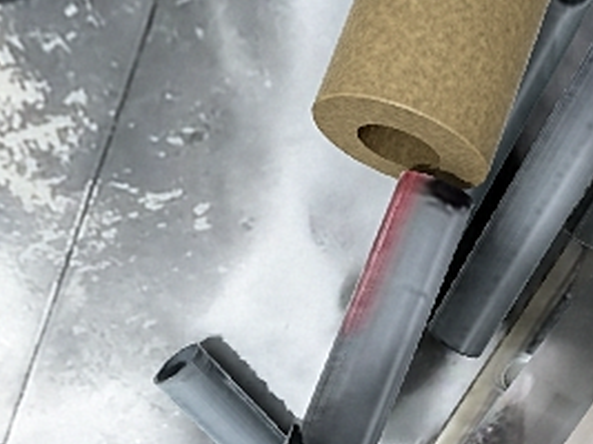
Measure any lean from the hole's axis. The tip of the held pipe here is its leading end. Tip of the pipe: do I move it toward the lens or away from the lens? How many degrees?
Away from the lens, 5°
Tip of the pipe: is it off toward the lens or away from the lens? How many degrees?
Toward the lens, 5°
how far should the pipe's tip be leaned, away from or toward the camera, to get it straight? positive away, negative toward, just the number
+5°
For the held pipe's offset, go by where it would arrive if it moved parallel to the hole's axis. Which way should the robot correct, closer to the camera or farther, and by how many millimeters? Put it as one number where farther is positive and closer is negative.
-9 mm
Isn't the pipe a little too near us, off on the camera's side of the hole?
No
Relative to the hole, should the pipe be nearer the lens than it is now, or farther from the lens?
Nearer
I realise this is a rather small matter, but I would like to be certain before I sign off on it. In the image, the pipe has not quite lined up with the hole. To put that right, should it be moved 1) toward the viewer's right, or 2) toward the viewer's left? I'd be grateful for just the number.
2
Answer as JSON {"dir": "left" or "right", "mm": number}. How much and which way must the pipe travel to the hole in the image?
{"dir": "left", "mm": 13}
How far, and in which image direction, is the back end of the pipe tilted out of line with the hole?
2° to the left
